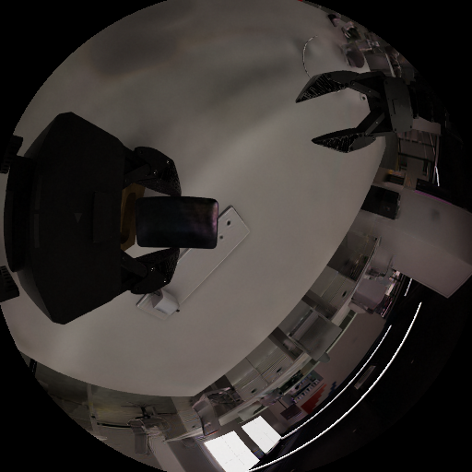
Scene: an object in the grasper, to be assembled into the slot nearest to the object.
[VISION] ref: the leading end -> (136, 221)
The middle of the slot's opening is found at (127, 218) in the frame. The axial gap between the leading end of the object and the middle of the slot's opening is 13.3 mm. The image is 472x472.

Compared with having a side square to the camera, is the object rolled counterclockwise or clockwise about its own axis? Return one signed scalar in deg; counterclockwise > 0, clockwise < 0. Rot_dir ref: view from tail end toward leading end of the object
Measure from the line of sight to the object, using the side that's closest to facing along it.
+10

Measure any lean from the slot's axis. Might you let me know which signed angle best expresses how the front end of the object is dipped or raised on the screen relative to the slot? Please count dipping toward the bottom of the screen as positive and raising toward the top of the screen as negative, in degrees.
+14°

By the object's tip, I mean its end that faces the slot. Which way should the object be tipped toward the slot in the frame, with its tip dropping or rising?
rising

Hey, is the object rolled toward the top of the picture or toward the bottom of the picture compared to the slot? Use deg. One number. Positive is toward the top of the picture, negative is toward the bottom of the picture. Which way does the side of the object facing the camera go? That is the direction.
0

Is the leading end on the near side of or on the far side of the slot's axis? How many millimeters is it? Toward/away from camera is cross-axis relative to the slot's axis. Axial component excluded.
Hard to tell from this view: probably between 4.0 mm to the near side and 10.0 mm to the far side. A closer look or another angle would help.

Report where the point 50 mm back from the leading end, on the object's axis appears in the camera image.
(173, 222)

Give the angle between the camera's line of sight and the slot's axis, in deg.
63 deg

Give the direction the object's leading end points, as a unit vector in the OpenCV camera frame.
[-0.99, -0.03, -0.17]

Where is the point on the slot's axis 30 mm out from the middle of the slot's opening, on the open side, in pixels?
(147, 224)

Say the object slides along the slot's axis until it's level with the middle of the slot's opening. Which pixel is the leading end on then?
(127, 219)
